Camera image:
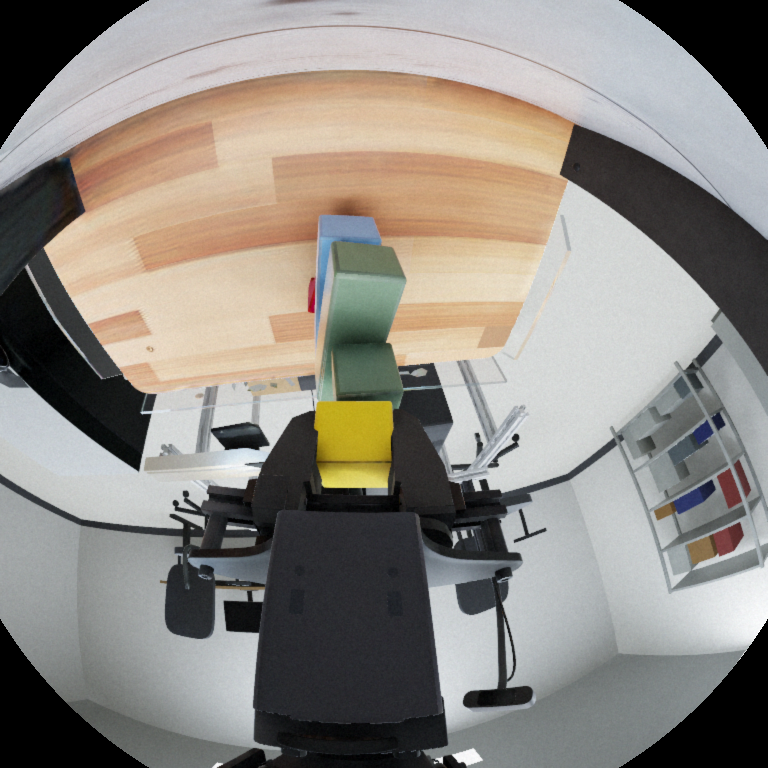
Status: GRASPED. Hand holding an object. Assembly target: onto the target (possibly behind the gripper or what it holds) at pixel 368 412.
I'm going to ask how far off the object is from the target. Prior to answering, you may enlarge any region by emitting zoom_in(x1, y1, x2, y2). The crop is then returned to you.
zoom_in(300, 360, 470, 530)
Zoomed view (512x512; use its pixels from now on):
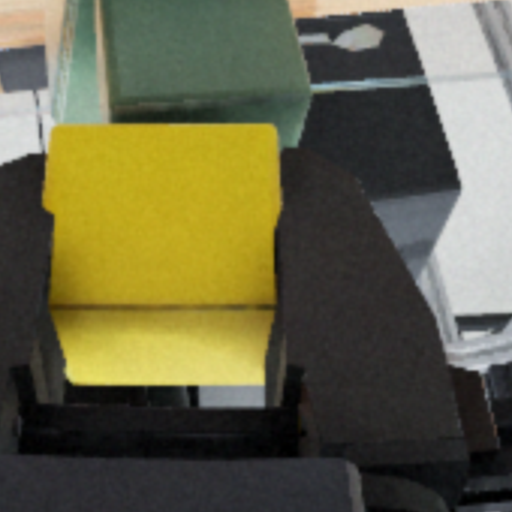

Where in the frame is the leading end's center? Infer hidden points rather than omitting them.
(167, 178)

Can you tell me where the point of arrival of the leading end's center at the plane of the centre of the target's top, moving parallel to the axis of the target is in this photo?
(164, 152)

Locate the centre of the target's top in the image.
(206, 159)

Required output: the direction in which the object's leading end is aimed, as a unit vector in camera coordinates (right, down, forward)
[-0.03, -0.79, 0.61]

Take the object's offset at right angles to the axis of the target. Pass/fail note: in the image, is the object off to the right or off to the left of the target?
Off to the left

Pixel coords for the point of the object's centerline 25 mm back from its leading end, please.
(165, 343)

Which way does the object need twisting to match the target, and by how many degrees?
Clockwise, 4.9°

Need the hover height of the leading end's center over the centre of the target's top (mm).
4.5 mm

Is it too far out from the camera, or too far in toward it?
Too far in toward the camera, 3.7 mm.

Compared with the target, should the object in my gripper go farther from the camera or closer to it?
It should go farther from the camera.

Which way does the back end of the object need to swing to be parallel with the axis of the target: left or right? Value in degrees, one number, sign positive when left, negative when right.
-7.9

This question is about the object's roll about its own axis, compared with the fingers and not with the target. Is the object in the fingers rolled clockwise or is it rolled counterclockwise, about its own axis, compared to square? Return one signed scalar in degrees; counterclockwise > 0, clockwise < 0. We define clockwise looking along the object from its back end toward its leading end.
1.9
